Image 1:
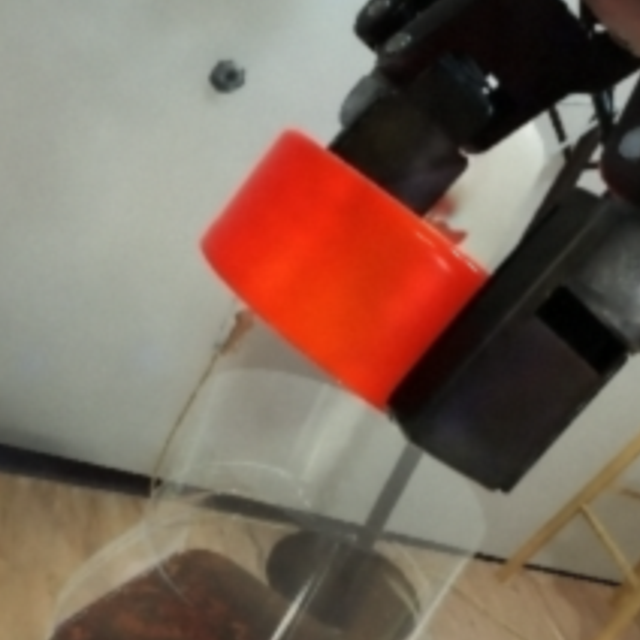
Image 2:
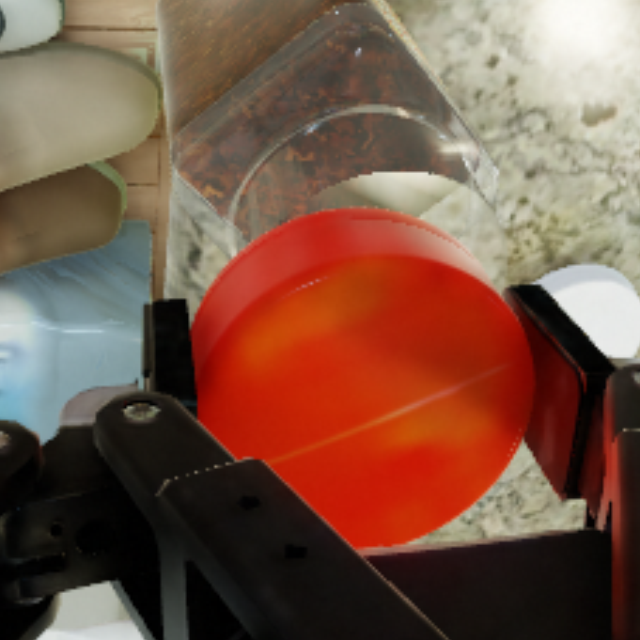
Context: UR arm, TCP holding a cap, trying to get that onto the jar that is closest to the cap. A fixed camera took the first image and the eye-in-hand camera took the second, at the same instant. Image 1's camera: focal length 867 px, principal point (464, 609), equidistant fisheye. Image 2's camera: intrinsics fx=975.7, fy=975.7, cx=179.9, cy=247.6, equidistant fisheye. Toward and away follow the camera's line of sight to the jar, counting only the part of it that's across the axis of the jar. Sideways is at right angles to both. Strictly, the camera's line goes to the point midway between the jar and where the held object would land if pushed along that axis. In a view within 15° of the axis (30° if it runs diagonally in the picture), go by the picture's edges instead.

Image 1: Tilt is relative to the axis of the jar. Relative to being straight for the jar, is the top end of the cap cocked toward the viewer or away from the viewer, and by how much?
Away from the viewer, 9°

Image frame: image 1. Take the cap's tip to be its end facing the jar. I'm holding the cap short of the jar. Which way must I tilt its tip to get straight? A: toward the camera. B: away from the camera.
B

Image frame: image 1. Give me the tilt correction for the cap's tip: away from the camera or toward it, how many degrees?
Away from the camera, 9°

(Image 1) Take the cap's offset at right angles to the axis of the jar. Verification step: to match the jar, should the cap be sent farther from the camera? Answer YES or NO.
NO

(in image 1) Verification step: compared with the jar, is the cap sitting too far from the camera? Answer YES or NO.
YES

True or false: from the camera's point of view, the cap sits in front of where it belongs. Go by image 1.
False

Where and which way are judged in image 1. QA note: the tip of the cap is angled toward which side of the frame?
Left

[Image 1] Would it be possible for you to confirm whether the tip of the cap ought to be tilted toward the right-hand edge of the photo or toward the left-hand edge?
It ought to be tilted toward the right-hand edge.

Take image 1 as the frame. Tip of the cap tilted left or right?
Left

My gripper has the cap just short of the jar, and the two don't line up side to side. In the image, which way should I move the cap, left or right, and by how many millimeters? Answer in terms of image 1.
Right, 7.8 mm

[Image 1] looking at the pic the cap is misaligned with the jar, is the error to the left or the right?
to the left

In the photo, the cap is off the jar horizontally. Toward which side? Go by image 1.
The left side
